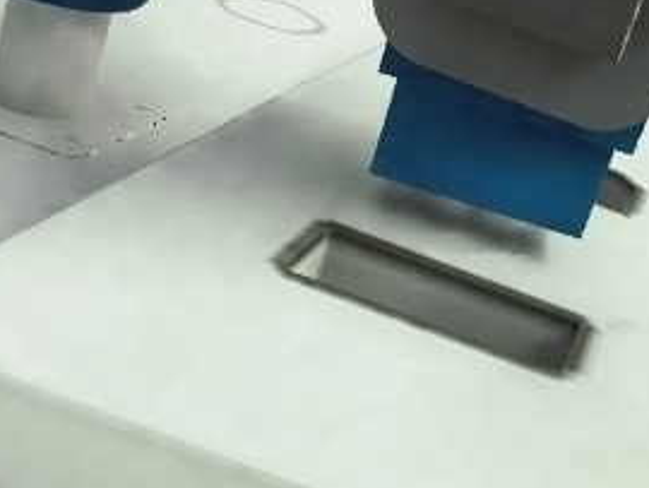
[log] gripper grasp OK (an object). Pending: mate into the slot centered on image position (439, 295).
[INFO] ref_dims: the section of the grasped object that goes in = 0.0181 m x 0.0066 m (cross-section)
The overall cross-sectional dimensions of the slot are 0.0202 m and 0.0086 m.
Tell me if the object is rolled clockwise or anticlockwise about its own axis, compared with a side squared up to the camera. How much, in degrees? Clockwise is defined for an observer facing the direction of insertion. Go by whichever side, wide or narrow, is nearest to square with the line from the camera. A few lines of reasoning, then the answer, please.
Across its leading end, its midline runs from (375, 160) to (583, 226)
Square to the camera, that would run from (375, 159) to (583, 227)
So it's rolled about 2° anticlockwise
Answer: anticlockwise, 2°
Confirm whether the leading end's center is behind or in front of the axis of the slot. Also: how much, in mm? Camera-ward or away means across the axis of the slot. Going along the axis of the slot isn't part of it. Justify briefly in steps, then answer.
Leading end at (481, 194), slot at (439, 295)
Gap along the axis ≈ 3.1 mm
Pushed straight in, it lands at (469, 226)
Its miss has a component of 73.8 px away from the viewer
Scale that way ≈ 5.27 px/mm
Offset = 73.8 / 5.27 = 14.0 mm
Answer: behind, 14.0 mm
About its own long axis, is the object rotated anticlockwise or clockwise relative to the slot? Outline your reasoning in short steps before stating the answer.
Across its leading end, its midline runs from (375, 160) to (583, 226)
Matched to the slot, that would run from (379, 155) to (581, 232)
So it's rolled about 9° anticlockwise
Answer: anticlockwise
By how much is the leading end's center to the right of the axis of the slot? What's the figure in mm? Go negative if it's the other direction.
0.5
